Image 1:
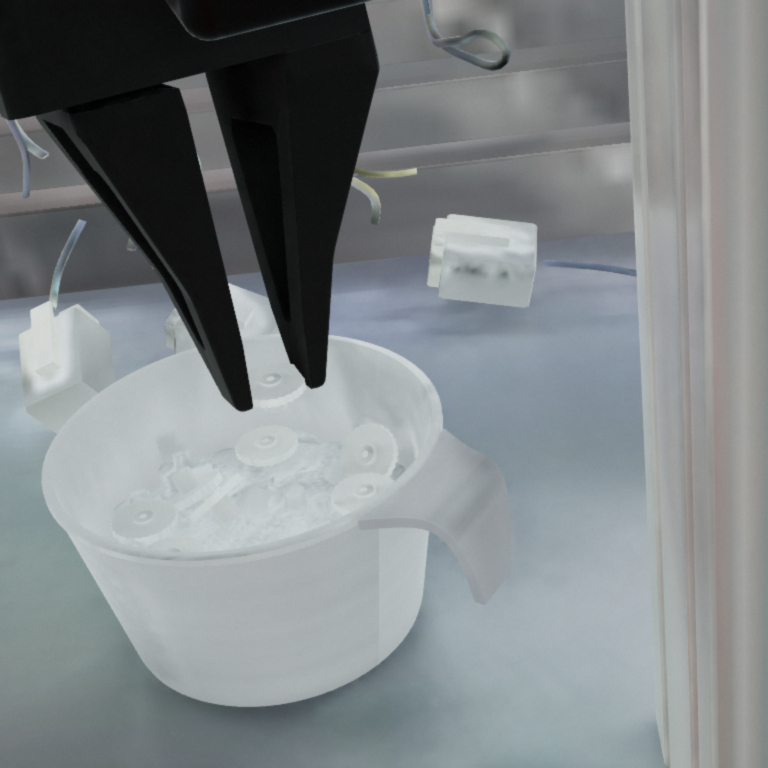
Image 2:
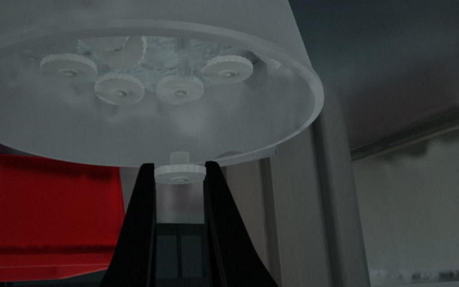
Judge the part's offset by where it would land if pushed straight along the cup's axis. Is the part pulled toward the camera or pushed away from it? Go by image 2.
pushed

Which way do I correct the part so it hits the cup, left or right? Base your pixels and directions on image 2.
left

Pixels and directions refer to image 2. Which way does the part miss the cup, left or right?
right

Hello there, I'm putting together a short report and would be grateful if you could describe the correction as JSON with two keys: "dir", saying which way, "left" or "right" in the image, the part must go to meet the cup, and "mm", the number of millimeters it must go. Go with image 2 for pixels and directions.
{"dir": "left", "mm": 7.8}
